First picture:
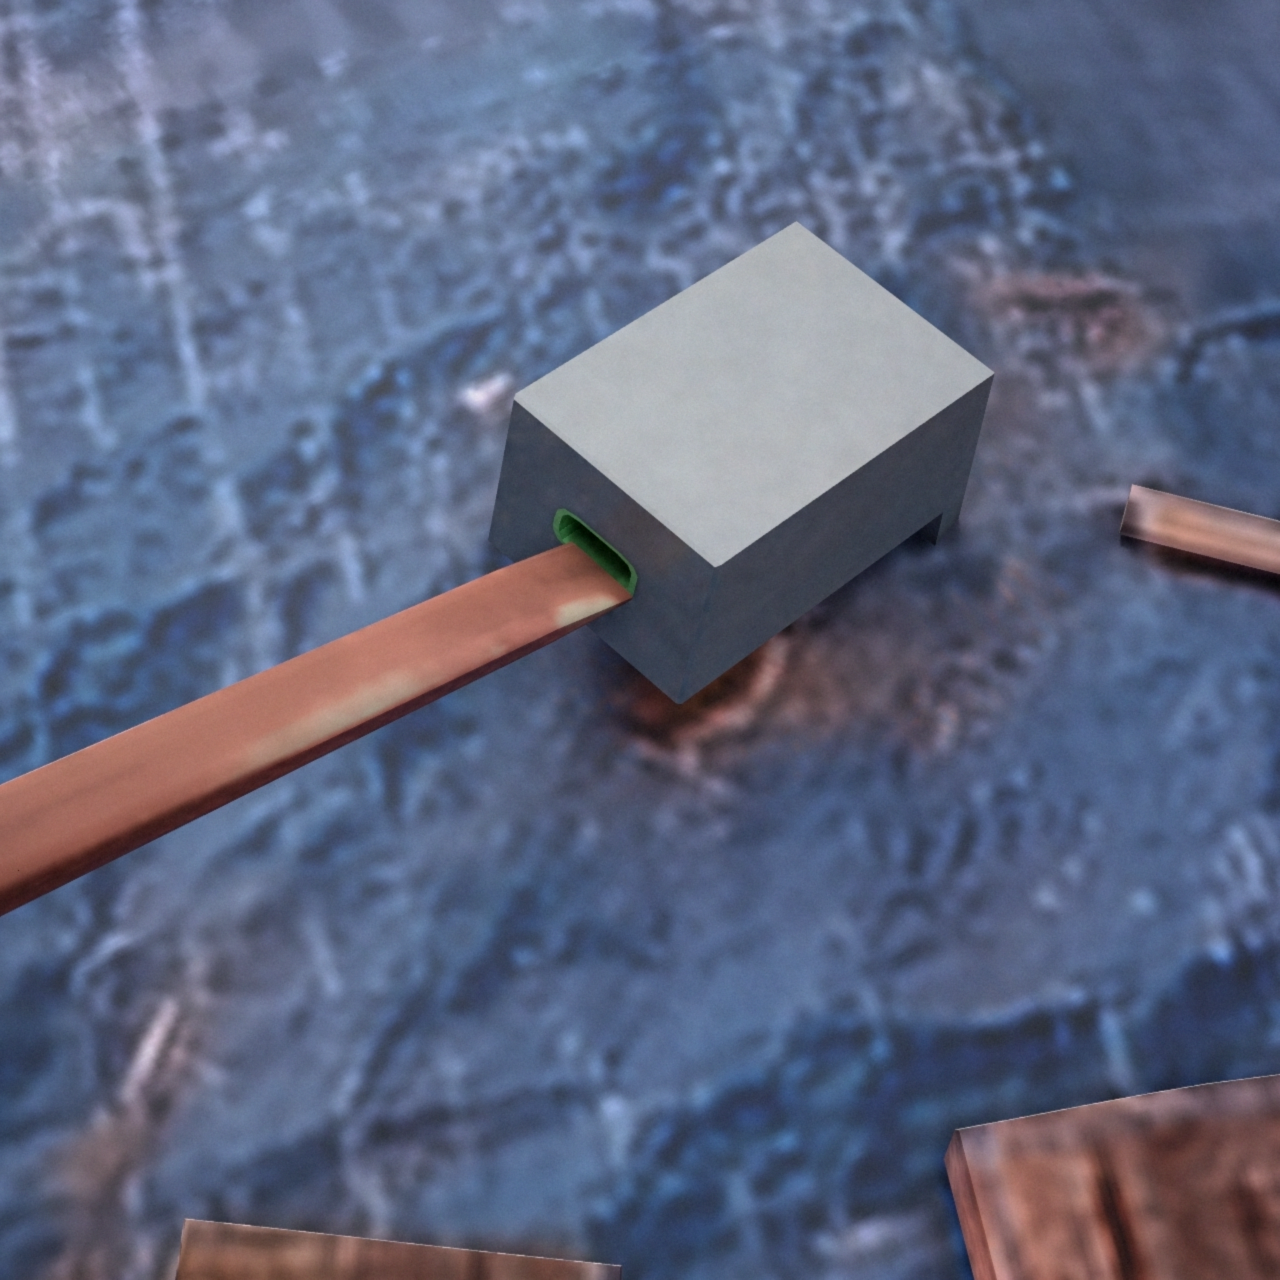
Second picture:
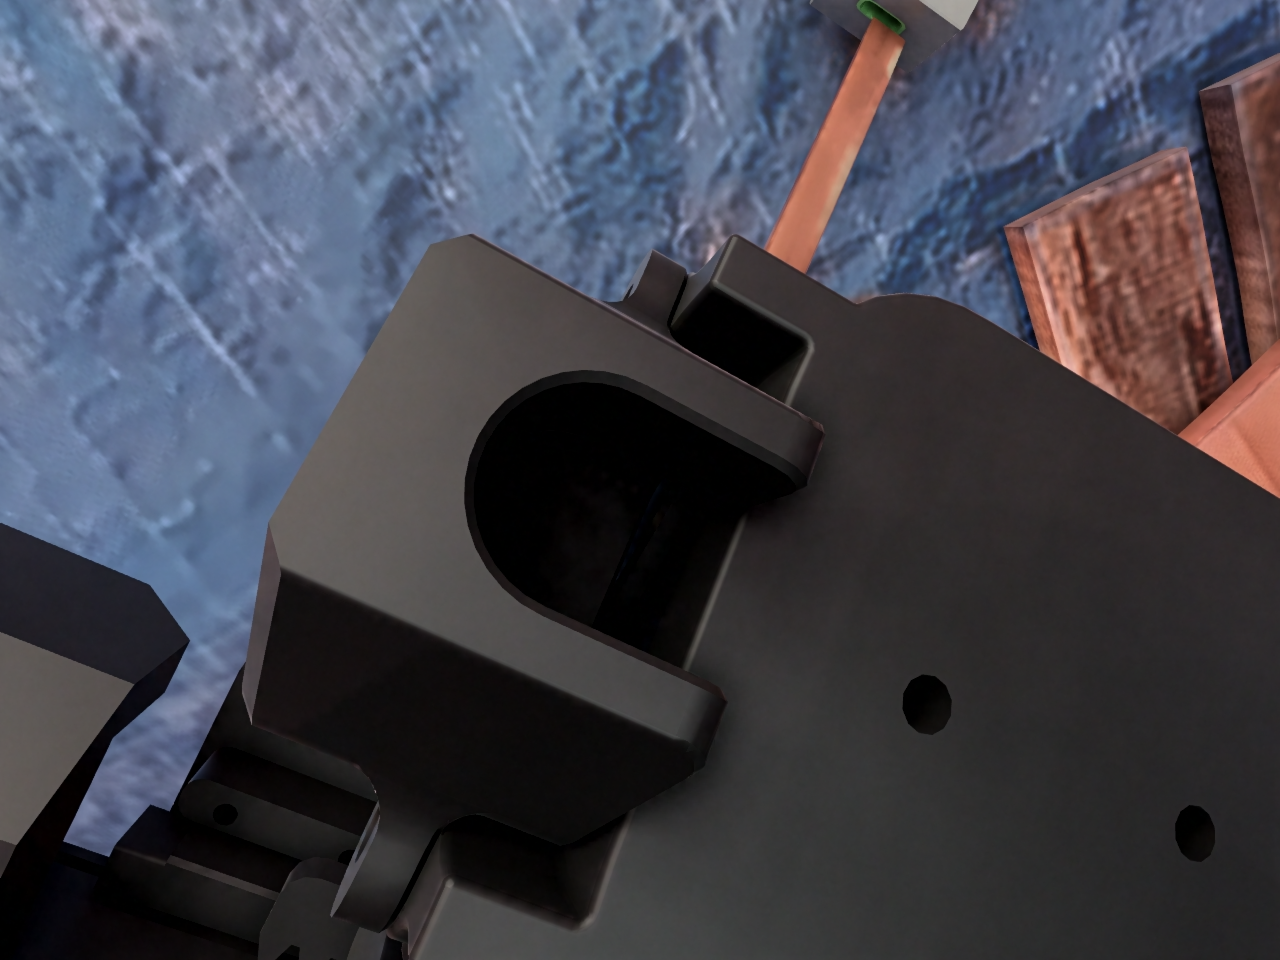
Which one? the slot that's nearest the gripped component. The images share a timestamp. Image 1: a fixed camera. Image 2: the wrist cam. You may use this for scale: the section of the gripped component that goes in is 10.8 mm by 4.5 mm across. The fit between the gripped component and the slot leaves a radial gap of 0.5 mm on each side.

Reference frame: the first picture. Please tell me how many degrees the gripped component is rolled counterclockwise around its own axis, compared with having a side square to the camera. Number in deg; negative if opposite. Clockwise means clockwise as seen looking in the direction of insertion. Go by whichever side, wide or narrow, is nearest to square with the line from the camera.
+31
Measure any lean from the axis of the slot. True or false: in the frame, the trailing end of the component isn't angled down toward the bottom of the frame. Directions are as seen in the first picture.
True
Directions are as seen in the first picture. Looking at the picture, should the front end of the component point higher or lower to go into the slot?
higher
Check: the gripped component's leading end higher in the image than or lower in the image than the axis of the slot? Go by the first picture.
lower
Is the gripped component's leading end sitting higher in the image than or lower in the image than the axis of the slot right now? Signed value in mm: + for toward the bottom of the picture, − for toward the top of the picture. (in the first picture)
+2.2
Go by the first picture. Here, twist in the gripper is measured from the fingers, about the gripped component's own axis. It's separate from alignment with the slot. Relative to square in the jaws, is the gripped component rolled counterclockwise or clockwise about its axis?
clockwise
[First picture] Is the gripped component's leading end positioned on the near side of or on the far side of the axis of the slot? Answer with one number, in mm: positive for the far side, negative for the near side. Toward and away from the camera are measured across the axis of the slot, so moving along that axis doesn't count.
-2.7
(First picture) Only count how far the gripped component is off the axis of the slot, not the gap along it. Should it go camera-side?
No.
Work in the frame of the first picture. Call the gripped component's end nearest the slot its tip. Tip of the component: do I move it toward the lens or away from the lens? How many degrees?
Toward the lens, 13°
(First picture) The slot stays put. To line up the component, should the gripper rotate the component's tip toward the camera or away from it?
Rotate the tip 13° toward the camera.
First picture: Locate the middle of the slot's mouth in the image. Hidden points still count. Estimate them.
(594, 552)
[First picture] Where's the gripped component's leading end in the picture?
(601, 570)
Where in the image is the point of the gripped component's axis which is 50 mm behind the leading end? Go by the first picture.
(293, 711)
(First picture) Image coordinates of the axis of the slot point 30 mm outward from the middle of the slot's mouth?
(408, 677)
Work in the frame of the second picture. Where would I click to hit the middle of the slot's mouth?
(880, 16)
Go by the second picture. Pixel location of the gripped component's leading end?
(889, 29)
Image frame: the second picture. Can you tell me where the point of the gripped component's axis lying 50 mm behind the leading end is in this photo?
(815, 186)
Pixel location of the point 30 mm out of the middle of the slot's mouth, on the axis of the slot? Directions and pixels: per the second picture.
(824, 122)
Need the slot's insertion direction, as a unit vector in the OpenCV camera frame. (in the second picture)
[0.47, -0.88, -0.03]
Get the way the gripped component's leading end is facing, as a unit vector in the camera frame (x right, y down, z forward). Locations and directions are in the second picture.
[0.42, -0.88, 0.22]
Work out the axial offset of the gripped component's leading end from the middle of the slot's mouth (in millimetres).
2.4 mm
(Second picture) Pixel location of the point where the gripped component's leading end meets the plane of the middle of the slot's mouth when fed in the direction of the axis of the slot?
(893, 21)
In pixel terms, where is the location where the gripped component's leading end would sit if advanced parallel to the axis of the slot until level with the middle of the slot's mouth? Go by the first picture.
(615, 561)
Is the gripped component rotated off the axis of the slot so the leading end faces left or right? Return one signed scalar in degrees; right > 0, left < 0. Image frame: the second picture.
-2
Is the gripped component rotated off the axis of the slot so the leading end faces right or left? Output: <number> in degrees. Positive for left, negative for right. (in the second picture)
+2
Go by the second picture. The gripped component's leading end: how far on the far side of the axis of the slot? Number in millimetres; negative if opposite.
-0.7
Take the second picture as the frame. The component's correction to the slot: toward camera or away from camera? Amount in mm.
Away from camera, 0.7 mm.
